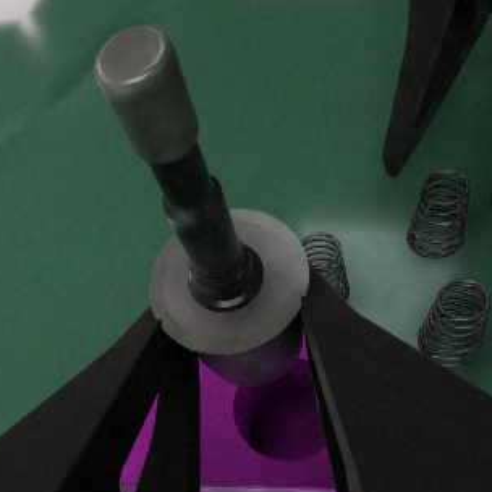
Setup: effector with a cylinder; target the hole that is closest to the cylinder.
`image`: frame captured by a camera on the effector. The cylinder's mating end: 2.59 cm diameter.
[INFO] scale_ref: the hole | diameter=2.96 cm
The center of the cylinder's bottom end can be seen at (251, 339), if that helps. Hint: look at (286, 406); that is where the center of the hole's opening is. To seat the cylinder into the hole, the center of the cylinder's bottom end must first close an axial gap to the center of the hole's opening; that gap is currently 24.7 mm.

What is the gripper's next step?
Tilt the cylinder's tail end 6° away from the viewer, pivoting on its leading end. Shift the cylinder 3.1 mm to the right and 9.8 mm toward the viewer. Then push it straight in.
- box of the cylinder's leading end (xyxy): [203, 293, 303, 387]
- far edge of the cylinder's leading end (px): (237, 296)
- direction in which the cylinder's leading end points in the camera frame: [0.26, 0.36, 0.89]
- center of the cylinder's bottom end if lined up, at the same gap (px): (275, 370)
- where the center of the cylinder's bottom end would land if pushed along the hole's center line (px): (265, 378)
